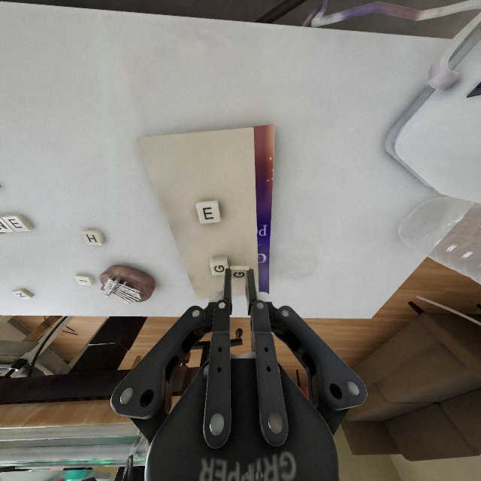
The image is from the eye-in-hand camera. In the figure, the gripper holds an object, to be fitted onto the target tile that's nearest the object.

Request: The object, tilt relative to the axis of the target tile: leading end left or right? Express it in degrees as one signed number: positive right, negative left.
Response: -1.7

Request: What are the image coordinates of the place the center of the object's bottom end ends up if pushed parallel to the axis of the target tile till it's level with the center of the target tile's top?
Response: [239, 264]

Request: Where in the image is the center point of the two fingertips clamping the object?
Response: [239, 274]

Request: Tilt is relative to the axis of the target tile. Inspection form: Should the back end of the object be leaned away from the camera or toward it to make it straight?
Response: The back end should be leaned 14.8° toward the camera.

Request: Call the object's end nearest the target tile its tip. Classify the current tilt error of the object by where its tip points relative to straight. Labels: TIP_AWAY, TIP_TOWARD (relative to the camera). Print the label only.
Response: TIP_TOWARD

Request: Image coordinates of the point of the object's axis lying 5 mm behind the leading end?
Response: [239, 274]

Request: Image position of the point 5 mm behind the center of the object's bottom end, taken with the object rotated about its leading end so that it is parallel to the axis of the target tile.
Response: [239, 274]

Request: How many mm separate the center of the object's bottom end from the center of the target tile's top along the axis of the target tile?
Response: 9.9 mm

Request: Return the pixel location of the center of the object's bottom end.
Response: [239, 270]

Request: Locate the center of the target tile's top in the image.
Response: [219, 269]

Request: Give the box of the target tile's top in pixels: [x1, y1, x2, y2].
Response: [209, 262, 228, 275]

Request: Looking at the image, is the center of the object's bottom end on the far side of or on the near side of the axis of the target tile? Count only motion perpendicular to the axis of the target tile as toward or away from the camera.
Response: near side

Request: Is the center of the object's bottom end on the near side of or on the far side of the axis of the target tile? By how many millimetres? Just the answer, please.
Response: 8.8 mm to the near side

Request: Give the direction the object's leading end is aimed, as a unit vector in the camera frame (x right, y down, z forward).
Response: [-0.02, -0.73, 0.68]

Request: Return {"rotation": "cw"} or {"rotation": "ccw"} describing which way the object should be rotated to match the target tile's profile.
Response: {"rotation": "ccw"}
